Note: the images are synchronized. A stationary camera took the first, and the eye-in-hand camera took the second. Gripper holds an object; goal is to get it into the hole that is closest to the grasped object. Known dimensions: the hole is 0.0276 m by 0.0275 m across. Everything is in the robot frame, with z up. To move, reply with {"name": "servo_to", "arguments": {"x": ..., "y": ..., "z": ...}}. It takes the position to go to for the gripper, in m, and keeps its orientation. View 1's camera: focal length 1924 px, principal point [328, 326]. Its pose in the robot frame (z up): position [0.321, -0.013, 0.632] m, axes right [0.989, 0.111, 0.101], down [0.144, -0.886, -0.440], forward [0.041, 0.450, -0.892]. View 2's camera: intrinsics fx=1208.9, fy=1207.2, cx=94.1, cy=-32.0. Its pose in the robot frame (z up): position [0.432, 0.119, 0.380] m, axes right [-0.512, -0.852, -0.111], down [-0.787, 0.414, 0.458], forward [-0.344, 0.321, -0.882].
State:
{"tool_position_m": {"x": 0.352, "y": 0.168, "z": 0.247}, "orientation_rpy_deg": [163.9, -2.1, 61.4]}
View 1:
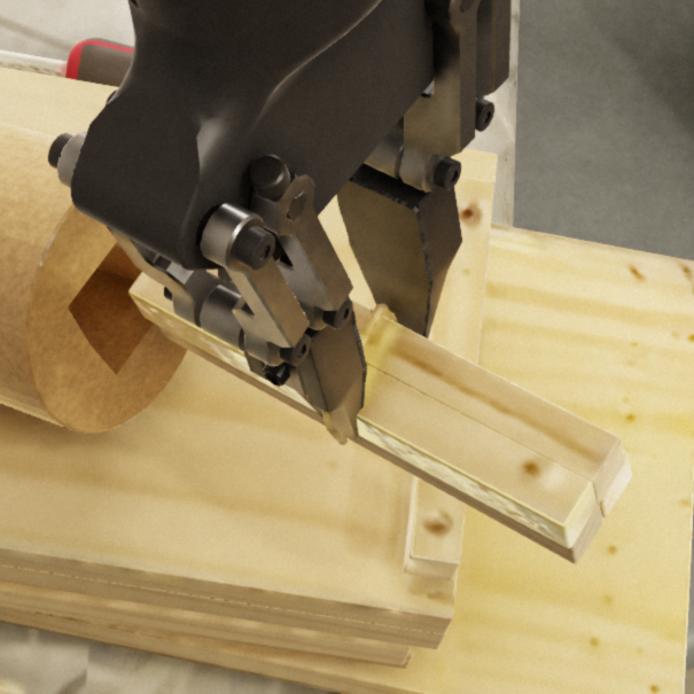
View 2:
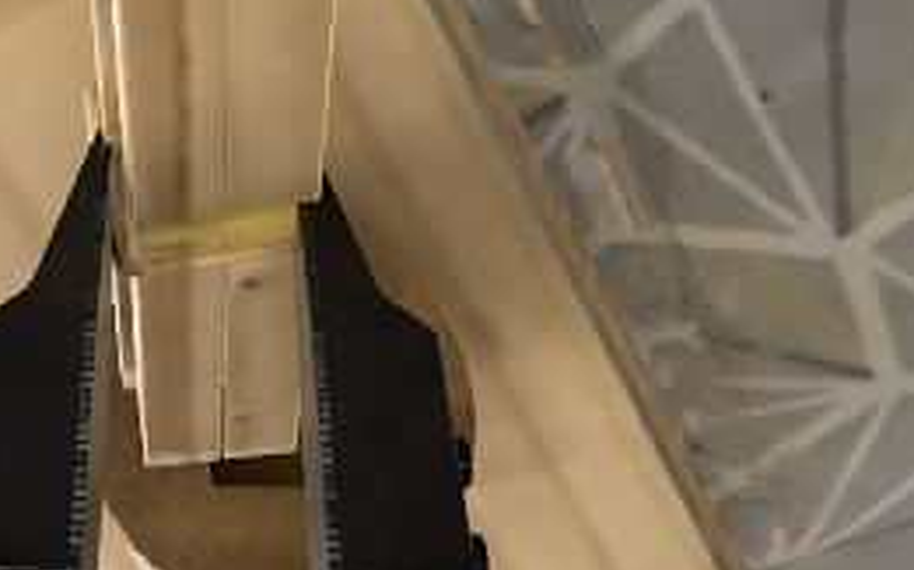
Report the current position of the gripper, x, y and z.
{"x": 0.352, "y": 0.168, "z": 0.247}
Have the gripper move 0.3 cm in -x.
{"name": "servo_to", "arguments": {"x": 0.349, "y": 0.168, "z": 0.247}}
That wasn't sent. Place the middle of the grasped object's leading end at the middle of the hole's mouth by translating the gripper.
{"name": "servo_to", "arguments": {"x": 0.341, "y": 0.161, "z": 0.244}}
